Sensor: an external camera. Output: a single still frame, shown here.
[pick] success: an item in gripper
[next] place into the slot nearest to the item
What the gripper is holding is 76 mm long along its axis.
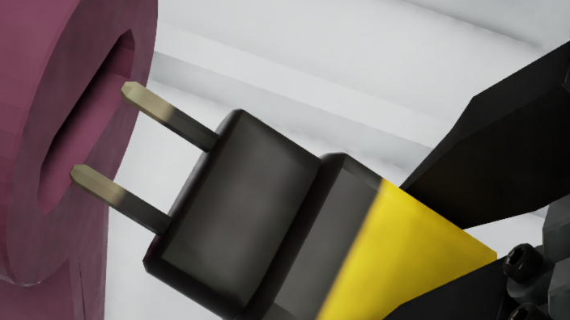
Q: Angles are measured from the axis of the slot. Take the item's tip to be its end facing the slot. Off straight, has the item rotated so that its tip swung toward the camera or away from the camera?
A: Toward the camera
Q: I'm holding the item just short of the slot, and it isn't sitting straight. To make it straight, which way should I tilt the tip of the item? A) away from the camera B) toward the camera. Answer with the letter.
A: A
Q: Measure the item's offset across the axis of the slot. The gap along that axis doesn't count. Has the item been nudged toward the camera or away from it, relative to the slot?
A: Toward it
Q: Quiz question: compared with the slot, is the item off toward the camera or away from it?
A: Toward it
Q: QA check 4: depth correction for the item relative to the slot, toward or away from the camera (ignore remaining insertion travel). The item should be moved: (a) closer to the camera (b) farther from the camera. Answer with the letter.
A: b
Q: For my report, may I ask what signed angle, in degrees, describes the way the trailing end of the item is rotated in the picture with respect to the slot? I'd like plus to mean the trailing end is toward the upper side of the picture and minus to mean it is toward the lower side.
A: -14°
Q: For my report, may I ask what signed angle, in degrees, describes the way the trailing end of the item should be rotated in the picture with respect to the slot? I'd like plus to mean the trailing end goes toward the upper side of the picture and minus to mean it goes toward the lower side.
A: +14°
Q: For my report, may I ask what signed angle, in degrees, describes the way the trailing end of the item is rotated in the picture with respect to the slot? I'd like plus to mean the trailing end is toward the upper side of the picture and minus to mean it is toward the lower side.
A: -14°
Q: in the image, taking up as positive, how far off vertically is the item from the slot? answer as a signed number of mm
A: -0.7 mm
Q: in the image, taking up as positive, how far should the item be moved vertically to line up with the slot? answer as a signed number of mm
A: +0.7 mm
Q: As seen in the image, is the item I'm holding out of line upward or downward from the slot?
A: downward
